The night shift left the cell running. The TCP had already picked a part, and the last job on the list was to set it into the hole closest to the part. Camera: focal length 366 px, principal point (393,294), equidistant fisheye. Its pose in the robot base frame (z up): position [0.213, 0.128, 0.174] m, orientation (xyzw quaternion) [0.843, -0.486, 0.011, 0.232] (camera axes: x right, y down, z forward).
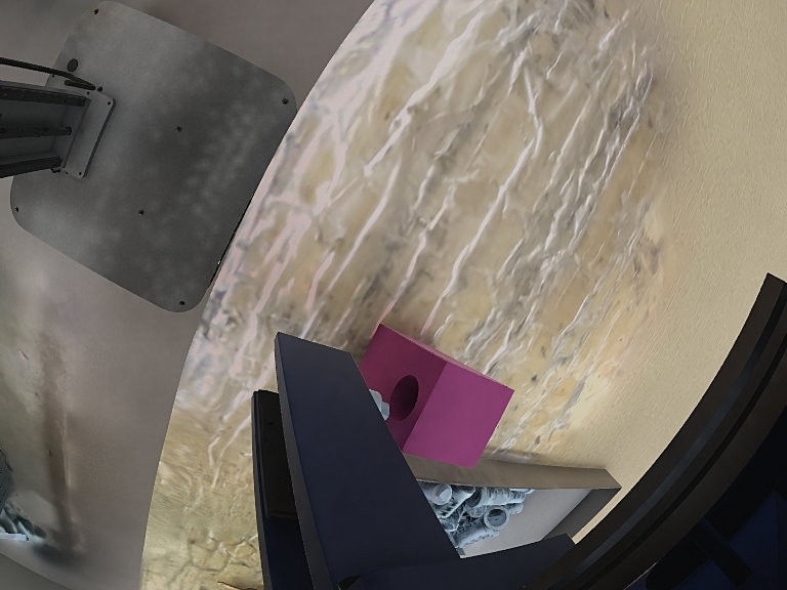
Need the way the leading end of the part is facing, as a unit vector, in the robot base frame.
[0.10, -0.99, 0.10]
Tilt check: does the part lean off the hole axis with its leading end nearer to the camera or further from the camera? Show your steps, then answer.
If it were straight, the part would be seen about 60° from end-on
It's seen about 68° from end-on
Its tail end leans 68 - 60 = 8° further from the camera, so its leading end points nearer to the camera
Answer: nearer
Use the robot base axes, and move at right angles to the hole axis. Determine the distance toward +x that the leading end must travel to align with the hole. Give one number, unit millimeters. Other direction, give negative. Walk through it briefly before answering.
Move toward the bottom of the picture ≈ -7.8 mm, along [-0.86, 0.00, 0.52]
Move further from the camera ≈ -1.6 mm, along [-0.52, 0.00, -0.86]
x: -7.8 × -0.86 + -1.6 × -0.52 = 7.5 mm
Answer: 7.5
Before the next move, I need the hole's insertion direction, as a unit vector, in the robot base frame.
[0.00, -1.00, 0.00]
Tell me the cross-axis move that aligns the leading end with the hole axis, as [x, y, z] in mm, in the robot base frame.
[7.5, 0.0, -2.7]
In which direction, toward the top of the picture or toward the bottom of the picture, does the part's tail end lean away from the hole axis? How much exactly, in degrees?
down, 2°
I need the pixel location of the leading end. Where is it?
(384,414)
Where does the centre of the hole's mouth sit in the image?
(403,398)
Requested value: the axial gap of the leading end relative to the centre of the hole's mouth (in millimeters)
4.0 mm
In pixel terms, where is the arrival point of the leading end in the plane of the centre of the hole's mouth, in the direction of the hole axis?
(393,417)
